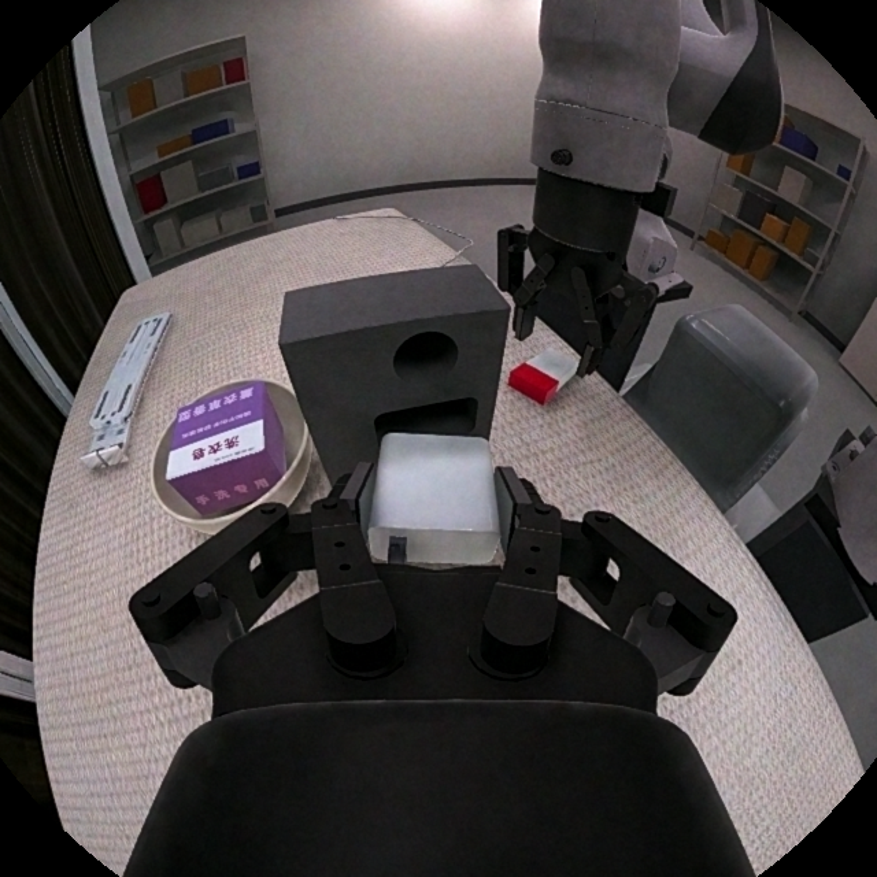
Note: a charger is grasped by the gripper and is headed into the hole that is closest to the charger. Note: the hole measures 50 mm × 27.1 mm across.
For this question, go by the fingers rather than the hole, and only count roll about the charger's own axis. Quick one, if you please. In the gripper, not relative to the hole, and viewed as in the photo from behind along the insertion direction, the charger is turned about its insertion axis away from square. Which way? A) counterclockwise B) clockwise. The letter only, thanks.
B

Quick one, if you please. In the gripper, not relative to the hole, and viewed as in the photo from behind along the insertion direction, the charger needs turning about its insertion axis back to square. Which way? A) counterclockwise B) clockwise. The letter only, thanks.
A

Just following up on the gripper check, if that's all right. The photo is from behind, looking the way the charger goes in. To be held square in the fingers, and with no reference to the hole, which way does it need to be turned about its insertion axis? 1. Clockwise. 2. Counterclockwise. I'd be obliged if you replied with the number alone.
2

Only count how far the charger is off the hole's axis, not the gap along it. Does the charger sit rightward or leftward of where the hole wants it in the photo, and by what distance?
Leftward, 1.0 mm

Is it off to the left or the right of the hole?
left

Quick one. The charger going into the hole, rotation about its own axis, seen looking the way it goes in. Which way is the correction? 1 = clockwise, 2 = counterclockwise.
2

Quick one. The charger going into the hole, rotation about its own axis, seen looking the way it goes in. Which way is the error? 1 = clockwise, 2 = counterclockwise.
1

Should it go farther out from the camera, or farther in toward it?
Farther in toward the camera, 4.7 mm.

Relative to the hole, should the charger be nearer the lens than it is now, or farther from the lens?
Nearer

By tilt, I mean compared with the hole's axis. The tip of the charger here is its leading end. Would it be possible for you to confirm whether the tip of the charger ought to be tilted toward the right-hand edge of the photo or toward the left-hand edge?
It ought to be tilted toward the left-hand edge.

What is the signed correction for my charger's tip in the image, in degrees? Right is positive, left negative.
-13°

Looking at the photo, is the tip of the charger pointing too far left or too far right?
It's pointing too far right.

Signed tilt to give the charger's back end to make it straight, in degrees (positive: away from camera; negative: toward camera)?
+11°
